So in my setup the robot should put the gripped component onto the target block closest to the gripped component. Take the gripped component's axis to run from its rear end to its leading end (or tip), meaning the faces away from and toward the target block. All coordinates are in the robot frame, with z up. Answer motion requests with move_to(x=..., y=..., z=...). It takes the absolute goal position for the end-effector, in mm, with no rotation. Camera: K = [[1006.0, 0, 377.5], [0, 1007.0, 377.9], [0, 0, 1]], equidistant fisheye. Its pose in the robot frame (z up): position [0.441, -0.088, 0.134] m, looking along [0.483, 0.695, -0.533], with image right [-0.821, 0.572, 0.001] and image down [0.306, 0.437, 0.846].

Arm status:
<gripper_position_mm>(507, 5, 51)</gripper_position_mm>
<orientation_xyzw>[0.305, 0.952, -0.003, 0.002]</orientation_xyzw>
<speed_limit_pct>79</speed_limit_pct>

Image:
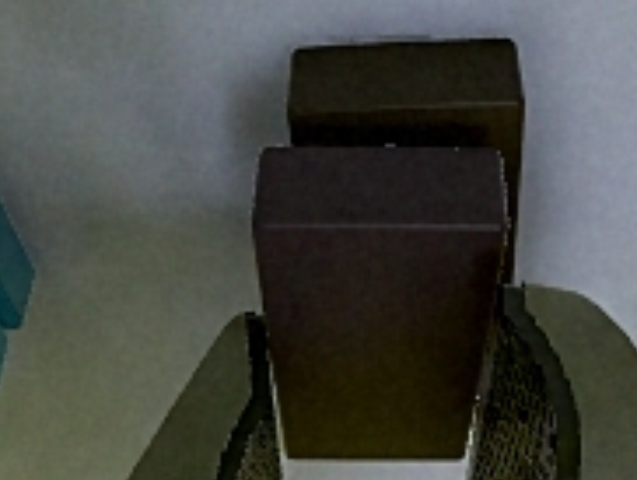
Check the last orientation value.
[0.305, 0.952, -0.003, 0.002]

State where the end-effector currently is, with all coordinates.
(507, 5, 51)

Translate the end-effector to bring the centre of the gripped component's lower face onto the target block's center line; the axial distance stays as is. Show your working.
Now at (507, 5, 51)
Move by (-5, 1, 0)
x: 507 - 5 = 502
y: 5 + 1 = 6
z: 51 + 0 = 51
Final answer: move_to(x=502, y=6, z=51)

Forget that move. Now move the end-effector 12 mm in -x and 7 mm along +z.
move_to(x=495, y=5, z=58)
